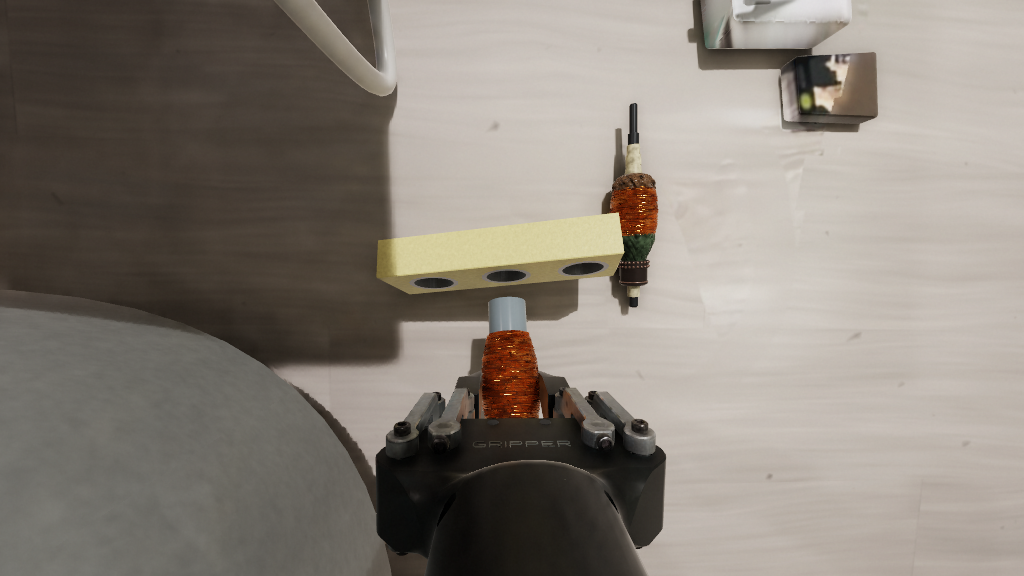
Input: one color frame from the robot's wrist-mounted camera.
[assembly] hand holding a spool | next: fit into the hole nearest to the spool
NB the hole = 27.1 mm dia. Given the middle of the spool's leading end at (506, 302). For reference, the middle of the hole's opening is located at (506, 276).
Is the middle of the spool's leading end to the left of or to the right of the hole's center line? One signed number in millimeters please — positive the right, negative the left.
-0.6

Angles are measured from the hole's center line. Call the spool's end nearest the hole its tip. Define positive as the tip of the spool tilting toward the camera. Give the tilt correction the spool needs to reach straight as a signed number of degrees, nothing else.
5.3

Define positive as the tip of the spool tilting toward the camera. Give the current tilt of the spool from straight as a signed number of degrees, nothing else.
-5.3

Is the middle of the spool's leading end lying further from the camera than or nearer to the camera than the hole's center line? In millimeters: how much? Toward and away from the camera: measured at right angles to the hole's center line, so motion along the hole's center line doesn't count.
Can't tell exactly from this view: somewhere between 4.0 mm nearer and 6.0 mm further. I'd look again from closer, or from another side.

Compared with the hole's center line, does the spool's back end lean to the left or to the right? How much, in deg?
left, 0.5 deg
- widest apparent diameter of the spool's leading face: 37 px
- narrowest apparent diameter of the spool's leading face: 11 px
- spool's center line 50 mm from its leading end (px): (510, 379)
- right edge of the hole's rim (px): (526, 275)
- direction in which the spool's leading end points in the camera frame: [-0.05, -0.94, 0.33]
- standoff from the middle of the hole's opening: 18.2 mm
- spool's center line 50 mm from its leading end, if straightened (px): (510, 379)
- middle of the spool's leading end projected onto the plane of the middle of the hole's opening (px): (505, 276)
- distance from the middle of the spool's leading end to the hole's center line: 0.6 mm
